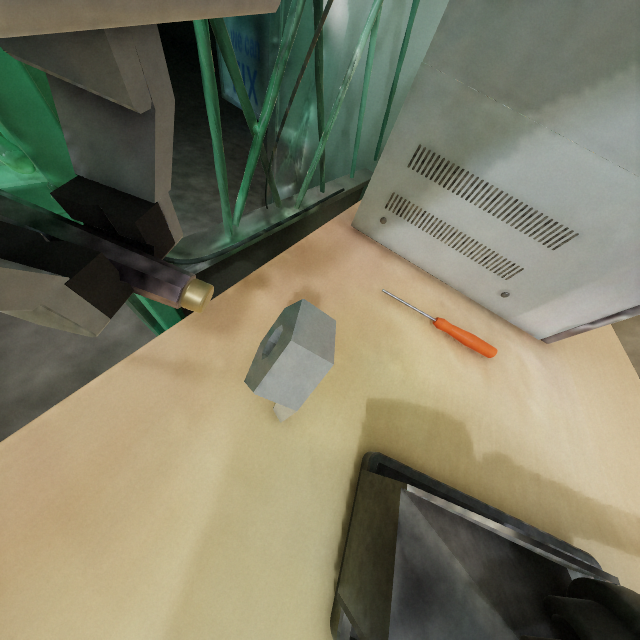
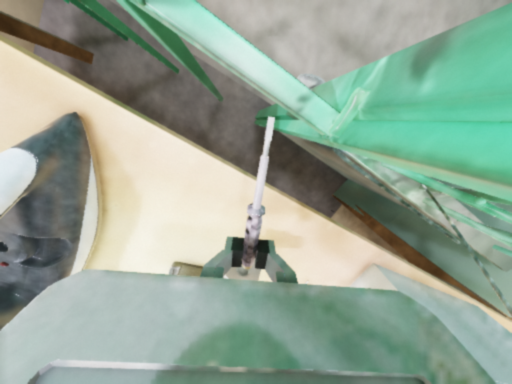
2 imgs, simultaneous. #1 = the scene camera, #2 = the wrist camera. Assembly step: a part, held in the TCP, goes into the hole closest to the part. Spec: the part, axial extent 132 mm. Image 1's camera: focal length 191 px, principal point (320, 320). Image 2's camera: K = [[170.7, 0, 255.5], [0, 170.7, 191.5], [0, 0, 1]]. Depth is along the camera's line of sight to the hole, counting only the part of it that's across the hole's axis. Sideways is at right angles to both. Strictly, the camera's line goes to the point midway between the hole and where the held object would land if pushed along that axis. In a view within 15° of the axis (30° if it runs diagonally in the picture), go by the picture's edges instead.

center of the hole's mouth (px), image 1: (272, 341)
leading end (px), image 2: (246, 264)
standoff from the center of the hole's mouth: 26.4 mm
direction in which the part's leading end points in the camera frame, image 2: [-0.12, 0.78, 0.61]
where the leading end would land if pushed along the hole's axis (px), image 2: (242, 275)
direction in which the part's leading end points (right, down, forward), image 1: [0.85, 0.39, 0.36]
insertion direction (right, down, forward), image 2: [-0.22, 0.70, 0.67]
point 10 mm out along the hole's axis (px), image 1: (249, 329)
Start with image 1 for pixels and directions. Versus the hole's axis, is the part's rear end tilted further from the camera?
yes
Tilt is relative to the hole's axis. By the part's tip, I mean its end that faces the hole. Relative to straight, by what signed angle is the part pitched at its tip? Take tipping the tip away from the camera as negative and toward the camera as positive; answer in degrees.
+2°
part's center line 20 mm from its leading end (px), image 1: (134, 270)
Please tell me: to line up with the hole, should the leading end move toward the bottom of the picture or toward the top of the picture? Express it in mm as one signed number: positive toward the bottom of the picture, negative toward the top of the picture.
2.2
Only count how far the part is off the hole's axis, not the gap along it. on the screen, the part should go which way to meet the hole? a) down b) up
a
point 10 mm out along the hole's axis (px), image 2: (245, 264)
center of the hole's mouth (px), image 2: (243, 268)
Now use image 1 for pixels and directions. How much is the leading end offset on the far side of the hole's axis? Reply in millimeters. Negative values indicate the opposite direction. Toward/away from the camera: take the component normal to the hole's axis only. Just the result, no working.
-6.3
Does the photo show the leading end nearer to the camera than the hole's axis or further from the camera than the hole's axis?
nearer
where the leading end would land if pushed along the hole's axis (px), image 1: (278, 338)
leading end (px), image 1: (208, 300)
